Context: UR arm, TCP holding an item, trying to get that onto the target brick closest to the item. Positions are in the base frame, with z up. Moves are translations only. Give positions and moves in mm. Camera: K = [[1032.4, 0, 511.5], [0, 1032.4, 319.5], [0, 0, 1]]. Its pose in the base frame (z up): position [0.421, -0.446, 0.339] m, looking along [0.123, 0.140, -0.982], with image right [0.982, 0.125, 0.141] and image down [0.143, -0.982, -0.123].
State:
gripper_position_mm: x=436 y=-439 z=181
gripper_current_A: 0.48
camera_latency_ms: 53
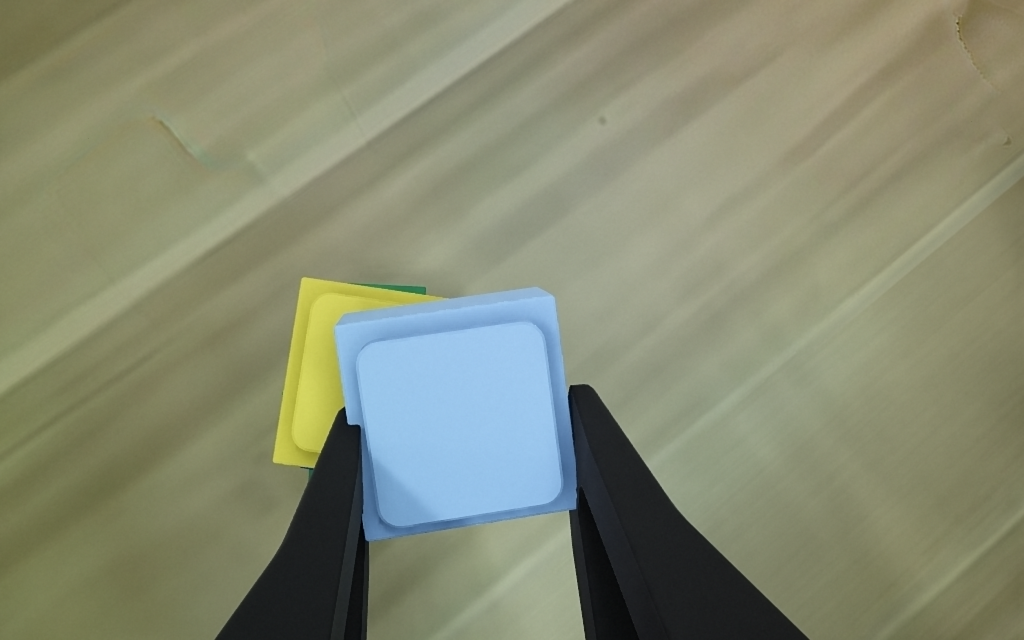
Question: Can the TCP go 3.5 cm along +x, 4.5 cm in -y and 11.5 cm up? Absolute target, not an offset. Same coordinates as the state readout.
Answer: x=471 y=-484 z=296

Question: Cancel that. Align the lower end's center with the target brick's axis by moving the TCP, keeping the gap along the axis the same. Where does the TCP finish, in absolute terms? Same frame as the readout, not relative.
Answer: x=424 y=-437 z=181
